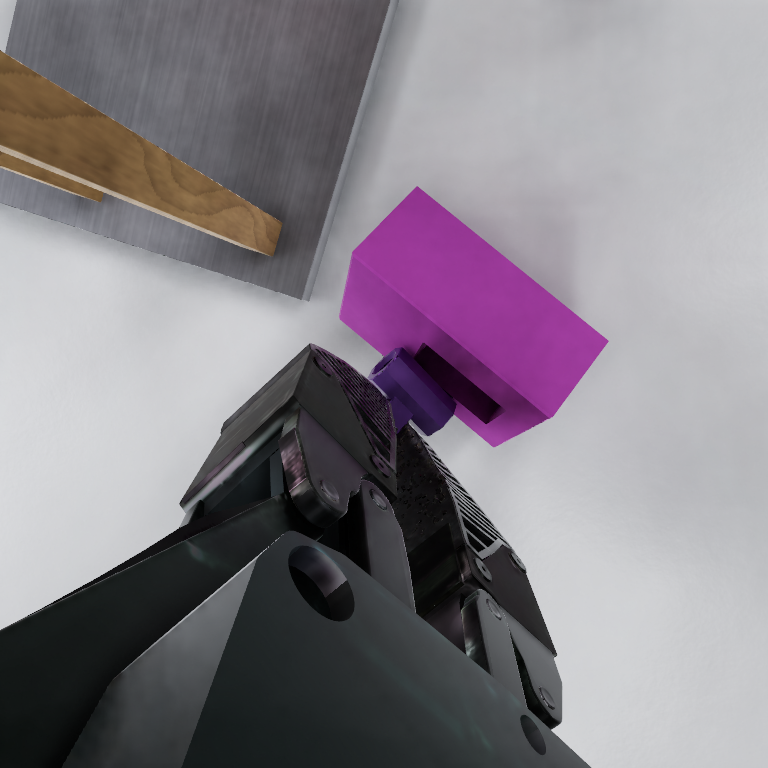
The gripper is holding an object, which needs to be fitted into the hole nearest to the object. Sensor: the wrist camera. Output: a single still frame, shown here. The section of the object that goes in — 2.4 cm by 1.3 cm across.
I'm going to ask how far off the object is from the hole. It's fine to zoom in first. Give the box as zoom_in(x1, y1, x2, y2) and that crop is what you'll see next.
zoom_in(320, 240, 550, 470)
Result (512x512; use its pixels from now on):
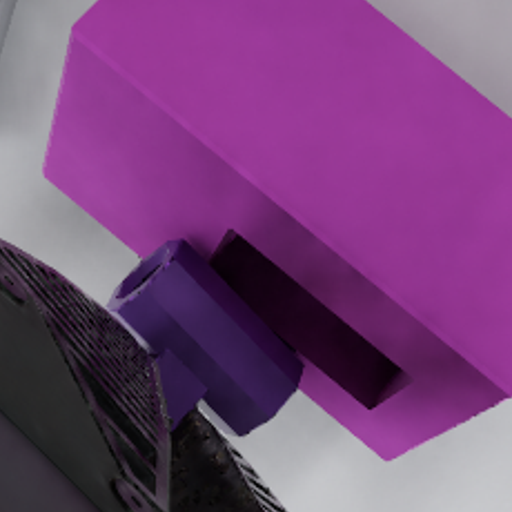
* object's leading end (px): [237, 302]
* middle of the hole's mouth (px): [302, 322]
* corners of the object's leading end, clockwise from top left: [165, 239], [186, 236], [310, 366], [284, 364]
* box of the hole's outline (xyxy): [201, 226, 415, 410]
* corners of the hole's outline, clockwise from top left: [229, 226], [415, 380], [369, 410], [201, 271]
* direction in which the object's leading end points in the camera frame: [0.66, -0.72, 0.20]
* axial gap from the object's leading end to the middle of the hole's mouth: 0.8 mm
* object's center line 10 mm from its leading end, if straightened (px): [190, 358]
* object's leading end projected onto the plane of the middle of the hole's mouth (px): [240, 298]
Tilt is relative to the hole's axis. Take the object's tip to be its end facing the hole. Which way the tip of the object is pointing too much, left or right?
It points too much to the right.
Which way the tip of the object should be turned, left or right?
It should be turned to the left.
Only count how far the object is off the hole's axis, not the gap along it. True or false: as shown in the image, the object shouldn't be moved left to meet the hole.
True
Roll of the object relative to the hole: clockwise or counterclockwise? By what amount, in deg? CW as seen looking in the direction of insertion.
17.5 deg clockwise
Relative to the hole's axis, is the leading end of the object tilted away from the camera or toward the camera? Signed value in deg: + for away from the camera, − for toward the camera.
-5.5
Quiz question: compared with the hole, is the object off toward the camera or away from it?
Away from it
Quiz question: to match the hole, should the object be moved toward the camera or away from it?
Toward it
